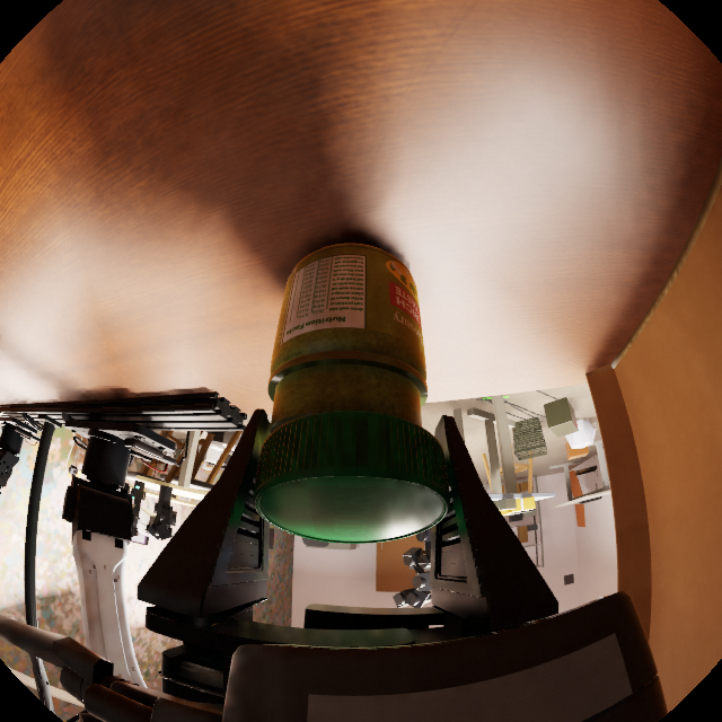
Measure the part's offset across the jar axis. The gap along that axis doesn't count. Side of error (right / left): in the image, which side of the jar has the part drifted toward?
Right
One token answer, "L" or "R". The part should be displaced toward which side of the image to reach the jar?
L
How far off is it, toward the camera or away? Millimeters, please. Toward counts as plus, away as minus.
+5 mm
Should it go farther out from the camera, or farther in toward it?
Farther out from the camera, 5 mm.
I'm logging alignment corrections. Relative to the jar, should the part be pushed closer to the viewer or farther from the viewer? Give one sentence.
It should be pushed farther from the viewer.
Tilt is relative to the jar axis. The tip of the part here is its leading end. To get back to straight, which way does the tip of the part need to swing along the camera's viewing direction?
Toward the camera
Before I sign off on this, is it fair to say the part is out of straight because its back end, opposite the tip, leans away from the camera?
No
